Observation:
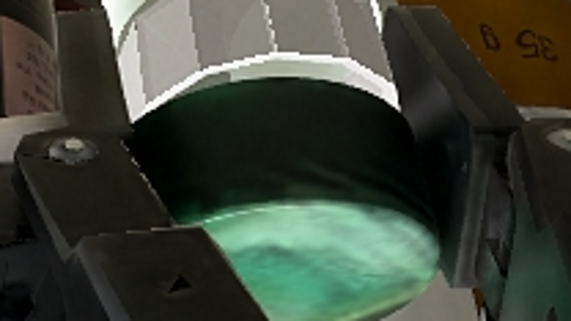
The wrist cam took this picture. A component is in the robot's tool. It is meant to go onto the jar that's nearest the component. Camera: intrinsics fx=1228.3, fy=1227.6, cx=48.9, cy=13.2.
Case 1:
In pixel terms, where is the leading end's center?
(256, 164)
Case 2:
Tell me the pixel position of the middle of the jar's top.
(264, 134)
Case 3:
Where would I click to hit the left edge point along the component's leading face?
(101, 188)
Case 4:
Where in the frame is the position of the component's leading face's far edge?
(271, 237)
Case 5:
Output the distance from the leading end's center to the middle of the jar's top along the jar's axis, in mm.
2.8 mm
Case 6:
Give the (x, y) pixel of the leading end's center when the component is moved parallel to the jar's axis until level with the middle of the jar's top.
(253, 146)
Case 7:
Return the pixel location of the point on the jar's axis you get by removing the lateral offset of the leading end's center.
(268, 152)
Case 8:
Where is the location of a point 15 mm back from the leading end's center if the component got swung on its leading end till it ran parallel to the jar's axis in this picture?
(276, 267)
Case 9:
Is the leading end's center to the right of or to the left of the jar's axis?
Left
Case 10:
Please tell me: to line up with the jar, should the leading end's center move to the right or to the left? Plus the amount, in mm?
Right, 1.8 mm
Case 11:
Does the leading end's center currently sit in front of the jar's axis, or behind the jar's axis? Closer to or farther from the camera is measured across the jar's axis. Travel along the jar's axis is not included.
Behind
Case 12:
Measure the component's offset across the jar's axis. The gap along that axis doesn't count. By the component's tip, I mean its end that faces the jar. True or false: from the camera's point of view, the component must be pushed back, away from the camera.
False
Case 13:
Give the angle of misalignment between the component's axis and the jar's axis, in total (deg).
2°
